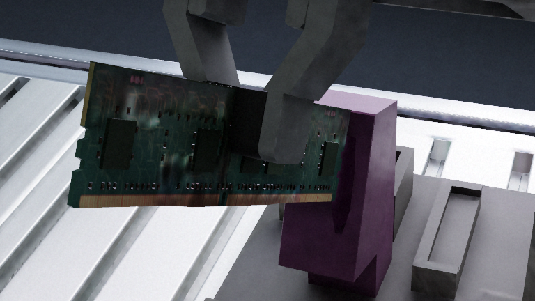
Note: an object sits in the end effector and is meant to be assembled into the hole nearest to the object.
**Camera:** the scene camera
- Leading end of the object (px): (341, 155)
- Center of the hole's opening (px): (343, 185)
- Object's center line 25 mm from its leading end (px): (308, 152)
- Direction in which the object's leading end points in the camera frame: [0.48, 0.04, 0.88]
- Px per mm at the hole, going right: 2.9
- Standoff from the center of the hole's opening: 4.5 mm
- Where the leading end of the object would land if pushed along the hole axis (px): (344, 152)
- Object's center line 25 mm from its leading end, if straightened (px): (319, 171)
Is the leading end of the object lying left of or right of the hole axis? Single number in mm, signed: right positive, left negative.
0.3
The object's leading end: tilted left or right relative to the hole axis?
Right
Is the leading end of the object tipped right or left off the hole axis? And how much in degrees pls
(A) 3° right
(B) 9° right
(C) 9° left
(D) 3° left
B
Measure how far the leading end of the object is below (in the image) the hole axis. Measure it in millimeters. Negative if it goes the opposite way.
-11.3
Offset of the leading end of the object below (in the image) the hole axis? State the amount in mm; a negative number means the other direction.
-11.3
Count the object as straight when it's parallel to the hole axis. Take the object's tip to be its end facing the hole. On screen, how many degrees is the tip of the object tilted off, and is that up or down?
12°, down
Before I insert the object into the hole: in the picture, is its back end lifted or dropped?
Lifted
